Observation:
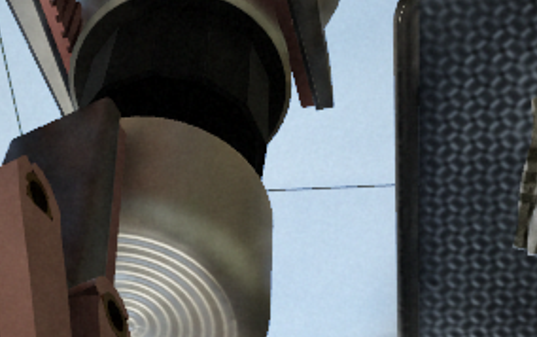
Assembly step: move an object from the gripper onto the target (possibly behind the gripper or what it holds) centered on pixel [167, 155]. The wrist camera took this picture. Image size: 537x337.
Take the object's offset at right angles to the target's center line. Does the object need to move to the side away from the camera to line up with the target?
No

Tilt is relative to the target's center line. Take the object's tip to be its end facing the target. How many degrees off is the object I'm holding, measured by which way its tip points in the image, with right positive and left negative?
3.6°

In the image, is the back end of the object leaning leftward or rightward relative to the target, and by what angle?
Leftward, 3.6°

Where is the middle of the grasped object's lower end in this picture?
[155, 214]

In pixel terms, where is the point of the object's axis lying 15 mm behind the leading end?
[141, 265]

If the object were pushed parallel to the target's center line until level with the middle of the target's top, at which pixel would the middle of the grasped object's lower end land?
[164, 162]
